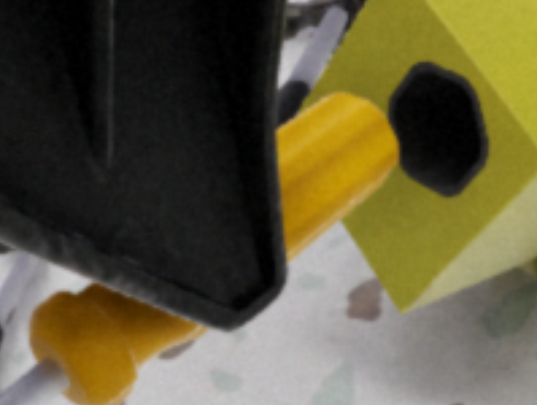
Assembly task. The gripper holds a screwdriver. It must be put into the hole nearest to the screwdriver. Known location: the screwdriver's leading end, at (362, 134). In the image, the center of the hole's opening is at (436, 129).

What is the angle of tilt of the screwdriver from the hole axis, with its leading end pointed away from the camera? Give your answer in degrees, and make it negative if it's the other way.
3
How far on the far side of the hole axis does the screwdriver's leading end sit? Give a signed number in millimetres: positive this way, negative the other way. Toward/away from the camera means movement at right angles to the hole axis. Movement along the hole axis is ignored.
0
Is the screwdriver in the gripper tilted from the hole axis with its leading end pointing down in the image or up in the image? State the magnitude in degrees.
18° up
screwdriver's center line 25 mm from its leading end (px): (267, 206)
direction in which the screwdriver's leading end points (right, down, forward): [0.61, -0.56, 0.55]
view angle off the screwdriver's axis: 48°
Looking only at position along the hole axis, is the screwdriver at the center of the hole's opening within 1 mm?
no
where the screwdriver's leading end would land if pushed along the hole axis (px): (431, 119)
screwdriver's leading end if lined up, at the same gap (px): (366, 145)
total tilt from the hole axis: 18°
